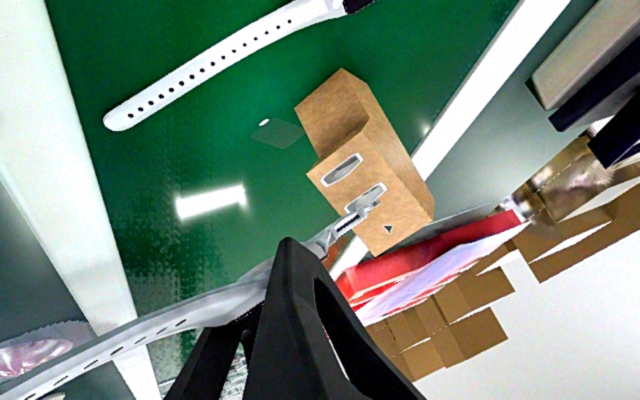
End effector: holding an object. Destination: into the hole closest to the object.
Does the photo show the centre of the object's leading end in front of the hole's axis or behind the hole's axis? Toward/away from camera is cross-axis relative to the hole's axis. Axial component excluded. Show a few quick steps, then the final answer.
Leading end at [365, 211], hole at [365, 199]
Gap along the axis ≈ 9.9 mm
Pushed straight in, it lands at [368, 204]
Its miss has a component of 3.7 px away from the viewer
Scale that way ≈ 1.65 px/mm
Offset = 3.7 / 1.65 = 2.2 mm
Answer: Behind
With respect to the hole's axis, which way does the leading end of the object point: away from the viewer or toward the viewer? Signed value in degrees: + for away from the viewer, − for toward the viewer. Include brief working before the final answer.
Leading end at [365, 211]
50 mm back along its center line: [338, 227]
If it were straight, that would be at [347, 255]
The difference has a component of 20.0 px toward the viewer
At about 1.98 px/mm, that's 20.0 / 1.98 = 10.1 mm
Its back end leans asin(10.1 / 50) = 12° that way, so its leading end points away from the viewer
Answer: 12
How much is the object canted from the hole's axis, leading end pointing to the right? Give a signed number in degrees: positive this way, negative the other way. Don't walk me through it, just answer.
10
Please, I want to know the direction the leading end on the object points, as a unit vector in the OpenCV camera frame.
[0.32, -0.12, 0.94]
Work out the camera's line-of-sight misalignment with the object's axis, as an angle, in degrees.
16°
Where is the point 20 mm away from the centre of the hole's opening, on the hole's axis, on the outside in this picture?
[359, 213]
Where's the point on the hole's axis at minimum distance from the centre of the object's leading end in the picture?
[362, 206]
